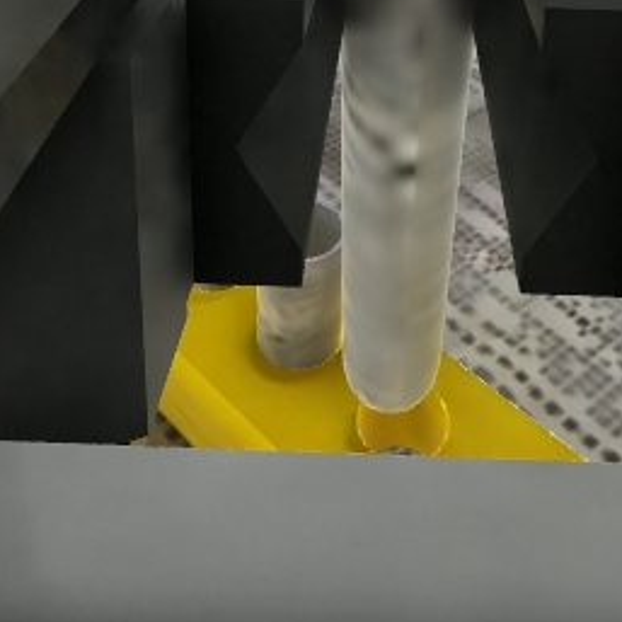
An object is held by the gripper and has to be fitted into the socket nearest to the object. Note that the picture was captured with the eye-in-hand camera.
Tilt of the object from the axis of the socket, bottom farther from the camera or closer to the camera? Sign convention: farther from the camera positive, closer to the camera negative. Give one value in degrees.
8

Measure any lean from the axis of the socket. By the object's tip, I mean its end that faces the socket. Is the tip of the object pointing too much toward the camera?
No

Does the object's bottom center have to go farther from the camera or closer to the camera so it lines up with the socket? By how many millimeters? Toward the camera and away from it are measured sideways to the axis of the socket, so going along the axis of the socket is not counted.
Farther, 6.8 mm

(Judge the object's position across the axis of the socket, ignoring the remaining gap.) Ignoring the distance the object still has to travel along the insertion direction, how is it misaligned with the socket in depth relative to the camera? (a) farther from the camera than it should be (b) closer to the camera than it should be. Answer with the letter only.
b

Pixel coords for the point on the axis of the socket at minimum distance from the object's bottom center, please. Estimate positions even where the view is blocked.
(408, 346)

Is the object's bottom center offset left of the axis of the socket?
Yes

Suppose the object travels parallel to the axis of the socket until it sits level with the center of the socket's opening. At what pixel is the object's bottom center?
(385, 453)

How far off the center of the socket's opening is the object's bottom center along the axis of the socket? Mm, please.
17.8 mm

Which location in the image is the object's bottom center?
(390, 378)

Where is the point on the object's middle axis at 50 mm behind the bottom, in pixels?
(401, 160)

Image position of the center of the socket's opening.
(403, 419)

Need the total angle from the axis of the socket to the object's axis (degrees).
8°
